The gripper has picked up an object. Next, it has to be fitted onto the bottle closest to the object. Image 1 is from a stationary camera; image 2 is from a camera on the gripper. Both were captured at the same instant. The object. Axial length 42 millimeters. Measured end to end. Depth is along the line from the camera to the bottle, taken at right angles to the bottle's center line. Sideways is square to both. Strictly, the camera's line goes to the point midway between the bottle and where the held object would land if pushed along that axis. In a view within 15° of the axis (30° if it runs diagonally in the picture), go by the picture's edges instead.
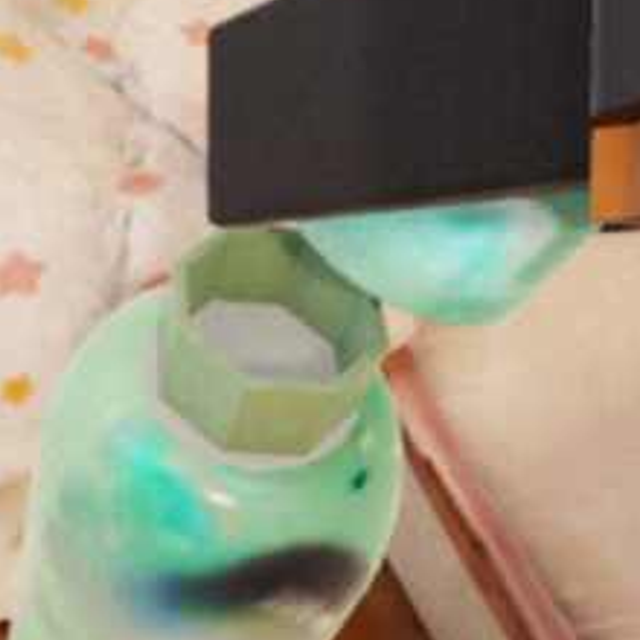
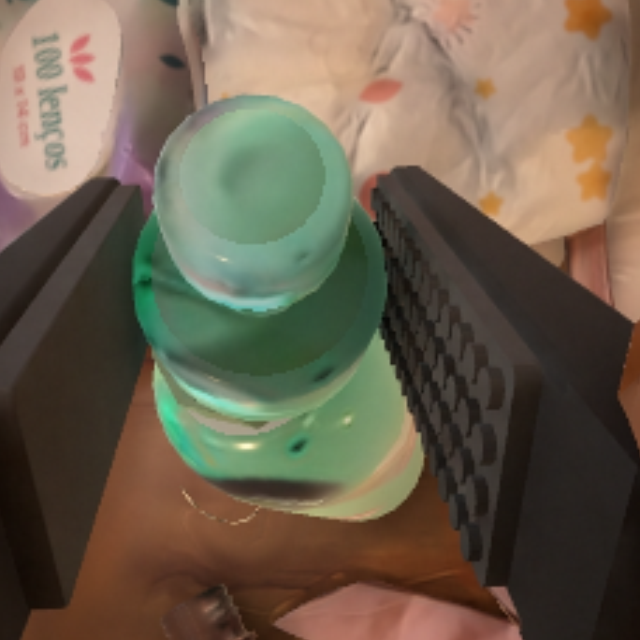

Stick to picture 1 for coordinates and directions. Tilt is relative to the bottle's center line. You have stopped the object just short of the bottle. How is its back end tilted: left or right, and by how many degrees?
Right, 11°

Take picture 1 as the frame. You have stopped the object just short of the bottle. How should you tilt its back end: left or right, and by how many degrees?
Left, 11°

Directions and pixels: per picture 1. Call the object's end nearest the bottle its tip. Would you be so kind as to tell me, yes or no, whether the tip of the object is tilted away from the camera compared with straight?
No

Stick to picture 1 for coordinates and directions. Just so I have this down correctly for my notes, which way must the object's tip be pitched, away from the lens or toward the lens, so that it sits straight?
Away

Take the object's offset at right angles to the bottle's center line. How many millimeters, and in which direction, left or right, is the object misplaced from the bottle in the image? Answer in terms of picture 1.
8.9 mm, right

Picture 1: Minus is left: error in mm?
8.9 mm

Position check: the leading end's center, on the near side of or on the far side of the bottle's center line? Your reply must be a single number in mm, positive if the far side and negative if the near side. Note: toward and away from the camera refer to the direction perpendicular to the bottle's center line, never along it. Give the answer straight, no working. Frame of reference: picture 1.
6.4

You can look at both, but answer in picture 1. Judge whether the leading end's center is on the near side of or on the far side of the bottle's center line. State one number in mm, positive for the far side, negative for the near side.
6.4
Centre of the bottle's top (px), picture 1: (280, 302)
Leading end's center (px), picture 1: (401, 216)
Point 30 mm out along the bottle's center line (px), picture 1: (353, 118)
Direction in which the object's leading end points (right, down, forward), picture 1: [-0.35, 0.61, 0.71]
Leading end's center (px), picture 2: (262, 313)
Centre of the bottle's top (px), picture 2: (224, 338)
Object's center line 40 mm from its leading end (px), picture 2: (253, 186)
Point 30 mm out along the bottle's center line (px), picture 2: (153, 279)
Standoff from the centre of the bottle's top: 14.6 mm
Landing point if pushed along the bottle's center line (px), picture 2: (285, 338)
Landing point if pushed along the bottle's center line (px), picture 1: (362, 296)

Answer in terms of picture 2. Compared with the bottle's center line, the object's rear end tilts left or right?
Right

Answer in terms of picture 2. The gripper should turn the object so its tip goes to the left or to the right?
So the tip goes to the right.
